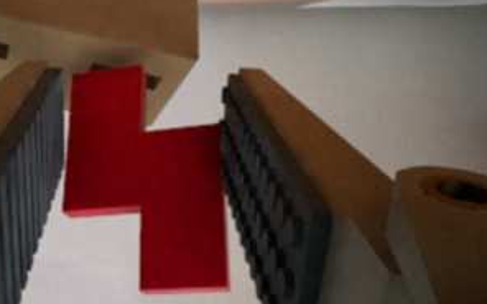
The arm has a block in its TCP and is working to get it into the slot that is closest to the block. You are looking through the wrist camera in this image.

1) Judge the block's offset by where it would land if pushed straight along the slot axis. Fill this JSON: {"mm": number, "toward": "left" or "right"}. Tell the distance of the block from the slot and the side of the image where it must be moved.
{"mm": 3.2, "toward": "right"}
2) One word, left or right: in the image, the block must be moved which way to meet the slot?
right
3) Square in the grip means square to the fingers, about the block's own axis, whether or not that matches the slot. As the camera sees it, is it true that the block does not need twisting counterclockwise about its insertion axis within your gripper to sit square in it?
Yes
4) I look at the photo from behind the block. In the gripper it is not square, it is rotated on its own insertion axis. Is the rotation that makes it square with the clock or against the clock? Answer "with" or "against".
with
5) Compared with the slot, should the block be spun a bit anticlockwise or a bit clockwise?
clockwise
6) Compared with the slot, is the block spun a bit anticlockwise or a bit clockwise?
anticlockwise
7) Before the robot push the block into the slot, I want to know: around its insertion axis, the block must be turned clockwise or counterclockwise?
Clockwise
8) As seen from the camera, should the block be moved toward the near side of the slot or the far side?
far
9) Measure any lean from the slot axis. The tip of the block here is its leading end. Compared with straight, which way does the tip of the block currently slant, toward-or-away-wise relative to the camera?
Toward the camera
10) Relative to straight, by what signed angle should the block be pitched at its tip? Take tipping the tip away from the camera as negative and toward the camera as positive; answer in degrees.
-2°
